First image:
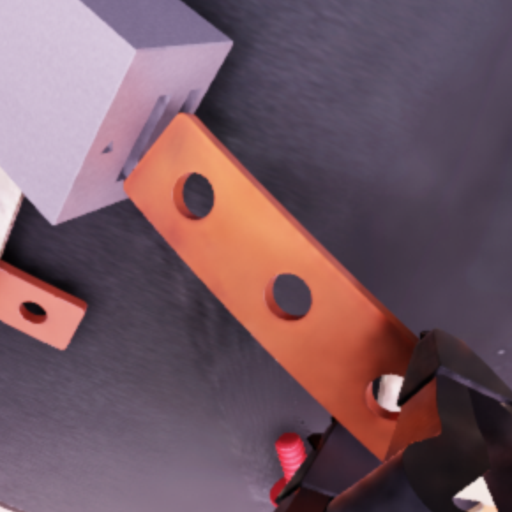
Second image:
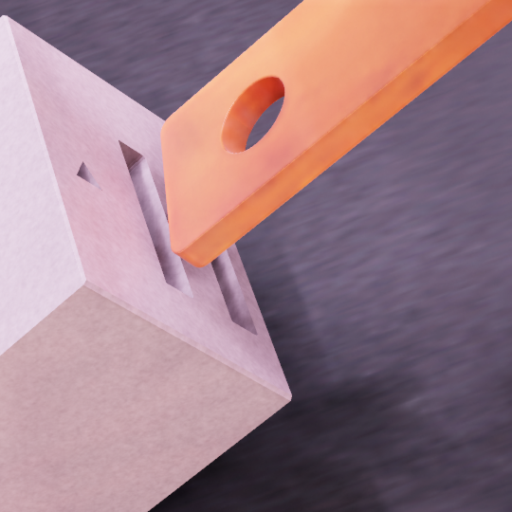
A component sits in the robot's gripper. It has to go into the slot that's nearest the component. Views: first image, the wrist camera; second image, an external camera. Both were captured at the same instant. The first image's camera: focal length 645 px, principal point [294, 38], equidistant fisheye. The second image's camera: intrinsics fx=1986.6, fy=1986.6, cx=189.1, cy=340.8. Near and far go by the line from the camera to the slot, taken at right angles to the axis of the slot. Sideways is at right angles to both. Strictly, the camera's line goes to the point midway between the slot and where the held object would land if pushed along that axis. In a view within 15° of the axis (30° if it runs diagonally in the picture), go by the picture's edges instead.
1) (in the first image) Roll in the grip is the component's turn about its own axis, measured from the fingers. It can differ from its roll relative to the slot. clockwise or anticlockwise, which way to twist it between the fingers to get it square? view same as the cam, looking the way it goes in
anticlockwise
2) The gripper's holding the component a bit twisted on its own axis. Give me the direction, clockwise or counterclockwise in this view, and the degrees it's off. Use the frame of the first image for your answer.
Clockwise, 10°
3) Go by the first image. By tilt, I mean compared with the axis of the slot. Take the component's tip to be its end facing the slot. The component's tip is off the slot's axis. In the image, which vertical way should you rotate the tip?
Down
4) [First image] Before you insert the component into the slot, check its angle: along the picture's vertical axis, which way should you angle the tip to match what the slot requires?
Down
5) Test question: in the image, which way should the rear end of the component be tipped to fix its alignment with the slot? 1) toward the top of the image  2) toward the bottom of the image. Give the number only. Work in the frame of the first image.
1
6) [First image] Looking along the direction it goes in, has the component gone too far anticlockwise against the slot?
No
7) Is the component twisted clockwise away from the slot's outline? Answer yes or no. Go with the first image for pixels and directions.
Yes
